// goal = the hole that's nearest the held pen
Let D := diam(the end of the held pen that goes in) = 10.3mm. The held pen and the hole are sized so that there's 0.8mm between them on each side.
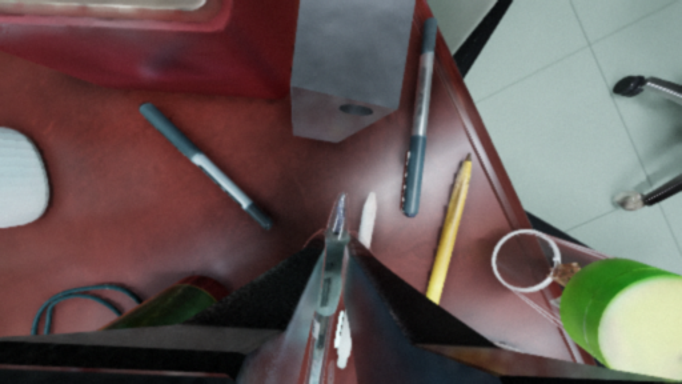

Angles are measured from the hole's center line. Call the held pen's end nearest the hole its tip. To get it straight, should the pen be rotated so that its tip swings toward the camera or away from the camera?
Away from the camera
